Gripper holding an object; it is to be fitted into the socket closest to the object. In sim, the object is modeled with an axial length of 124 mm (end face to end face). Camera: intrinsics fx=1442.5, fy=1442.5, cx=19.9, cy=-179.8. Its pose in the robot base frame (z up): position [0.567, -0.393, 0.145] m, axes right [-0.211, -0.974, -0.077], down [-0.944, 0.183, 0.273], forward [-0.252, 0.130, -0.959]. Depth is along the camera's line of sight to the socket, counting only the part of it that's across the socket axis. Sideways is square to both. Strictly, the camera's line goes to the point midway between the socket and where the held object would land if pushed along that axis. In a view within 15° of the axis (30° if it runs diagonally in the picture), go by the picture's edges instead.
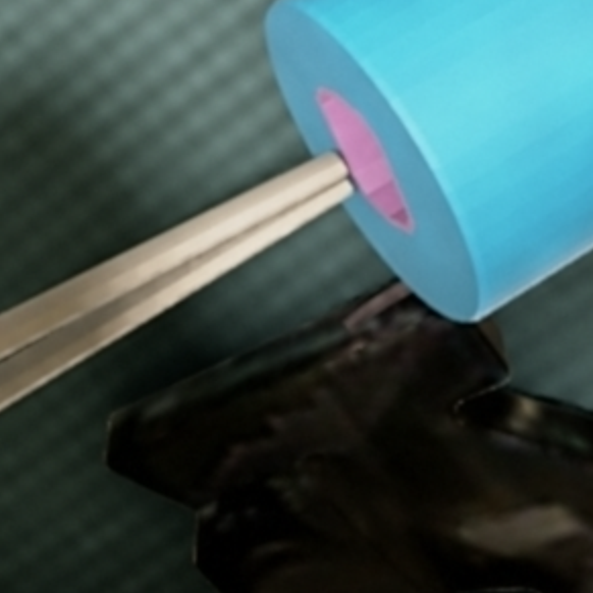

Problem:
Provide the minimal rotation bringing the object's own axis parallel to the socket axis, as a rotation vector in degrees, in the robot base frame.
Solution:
[0, 0, 1]

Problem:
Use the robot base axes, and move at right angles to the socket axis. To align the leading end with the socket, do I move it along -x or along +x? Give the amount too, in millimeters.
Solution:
+x, 2.7 mm

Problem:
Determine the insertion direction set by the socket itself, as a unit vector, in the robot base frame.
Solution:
[0.20, -0.91, -0.36]

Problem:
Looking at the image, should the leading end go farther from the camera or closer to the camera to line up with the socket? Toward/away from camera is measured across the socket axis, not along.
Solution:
closer

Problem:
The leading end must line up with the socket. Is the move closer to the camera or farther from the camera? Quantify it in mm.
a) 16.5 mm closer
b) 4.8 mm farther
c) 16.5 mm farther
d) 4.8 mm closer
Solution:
d

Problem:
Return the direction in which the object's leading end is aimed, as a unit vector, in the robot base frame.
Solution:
[0.17, -0.92, -0.36]
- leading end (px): x=342, y=171
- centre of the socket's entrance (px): x=364, y=159
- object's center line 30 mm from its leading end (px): x=19, y=351
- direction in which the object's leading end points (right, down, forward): [0.89, -0.43, 0.18]
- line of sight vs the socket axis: 74°
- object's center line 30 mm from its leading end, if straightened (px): x=24, y=359
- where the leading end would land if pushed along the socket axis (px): x=350, y=166
